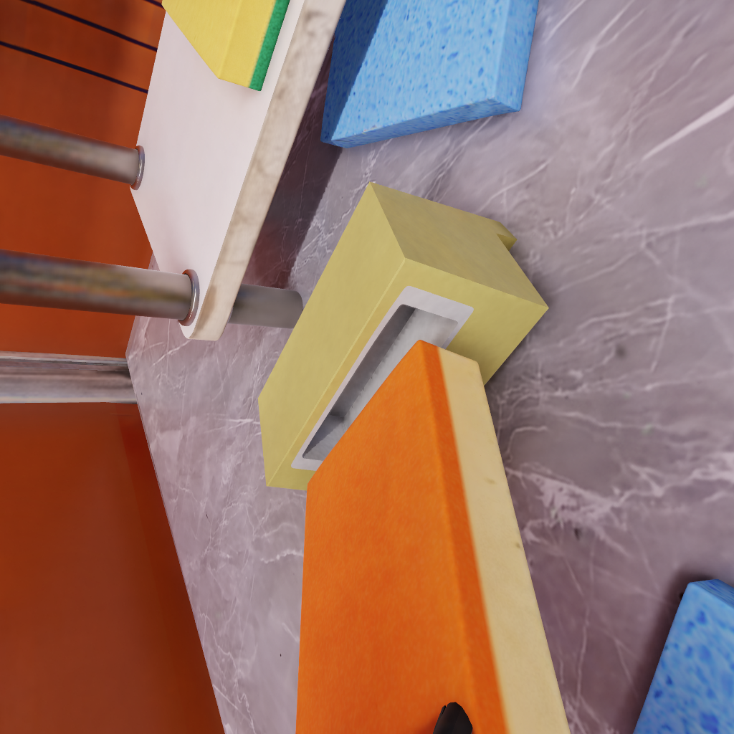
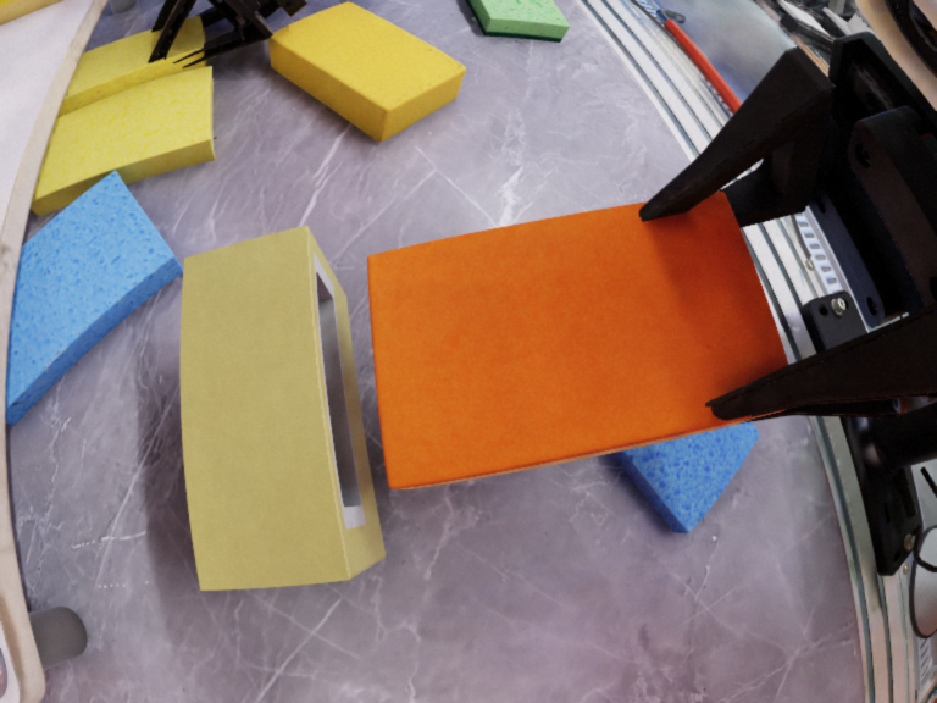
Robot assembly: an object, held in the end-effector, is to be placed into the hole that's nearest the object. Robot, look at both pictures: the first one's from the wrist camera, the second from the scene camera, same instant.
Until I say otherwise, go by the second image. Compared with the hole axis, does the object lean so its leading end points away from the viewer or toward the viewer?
Away

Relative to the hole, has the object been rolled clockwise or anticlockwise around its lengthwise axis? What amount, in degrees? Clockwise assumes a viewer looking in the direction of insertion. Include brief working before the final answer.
Across its leading end, its midline runs from (374, 269) to (395, 489)
Matched to the hole, that would run from (374, 268) to (395, 489)
So it's rolled about 1° clockwise
Answer: 1° clockwise

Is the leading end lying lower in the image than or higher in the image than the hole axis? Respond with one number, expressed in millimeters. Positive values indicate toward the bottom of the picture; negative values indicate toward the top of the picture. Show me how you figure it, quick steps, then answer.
Leading end at (382, 371), hole at (335, 388)
Gap along the axis ≈ 15.2 mm
Pushed straight in, it lands at (333, 381)
Its miss has a component of 7.7 px toward the top of the picture
Scale that way ≈ 3.33 px/mm
Offset = 7.7 / 3.33 = 2.3 mm
Answer: -2.3
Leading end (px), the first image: (384, 426)
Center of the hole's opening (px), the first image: (373, 395)
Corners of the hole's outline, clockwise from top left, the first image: (398, 302), (460, 321), (355, 465), (300, 457)
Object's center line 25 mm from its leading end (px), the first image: (390, 496)
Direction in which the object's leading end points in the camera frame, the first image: [-0.04, -0.68, 0.73]
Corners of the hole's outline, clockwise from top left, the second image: (315, 268), (333, 298), (361, 506), (343, 506)
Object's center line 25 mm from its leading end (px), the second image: (464, 356)
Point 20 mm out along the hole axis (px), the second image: (399, 376)
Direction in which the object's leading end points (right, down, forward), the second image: [-0.98, 0.18, 0.11]
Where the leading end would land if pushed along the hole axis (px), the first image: (373, 390)
